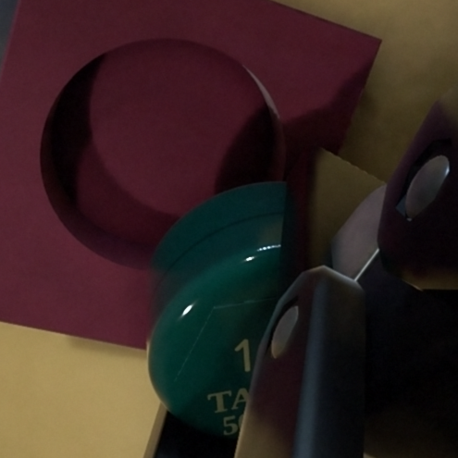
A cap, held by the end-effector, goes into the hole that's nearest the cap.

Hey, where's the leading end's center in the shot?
(260, 275)
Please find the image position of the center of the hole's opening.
(166, 160)
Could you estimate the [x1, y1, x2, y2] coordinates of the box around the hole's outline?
[39, 38, 285, 271]
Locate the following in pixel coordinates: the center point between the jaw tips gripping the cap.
(288, 291)
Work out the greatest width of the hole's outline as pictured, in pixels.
246 px
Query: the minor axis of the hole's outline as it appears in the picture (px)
232 px
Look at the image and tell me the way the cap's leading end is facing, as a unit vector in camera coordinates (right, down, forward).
[-0.19, -0.46, 0.87]
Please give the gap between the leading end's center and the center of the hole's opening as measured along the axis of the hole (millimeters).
7.4 mm
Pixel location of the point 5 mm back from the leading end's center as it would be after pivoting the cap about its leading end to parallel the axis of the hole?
(265, 290)
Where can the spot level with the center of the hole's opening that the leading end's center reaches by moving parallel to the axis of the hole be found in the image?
(253, 256)
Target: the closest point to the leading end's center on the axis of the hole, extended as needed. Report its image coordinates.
(168, 174)
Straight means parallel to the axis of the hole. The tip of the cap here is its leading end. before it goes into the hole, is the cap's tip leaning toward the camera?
yes
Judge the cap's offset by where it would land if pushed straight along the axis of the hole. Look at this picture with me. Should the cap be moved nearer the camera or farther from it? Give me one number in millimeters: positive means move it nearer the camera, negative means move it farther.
+22.2 mm
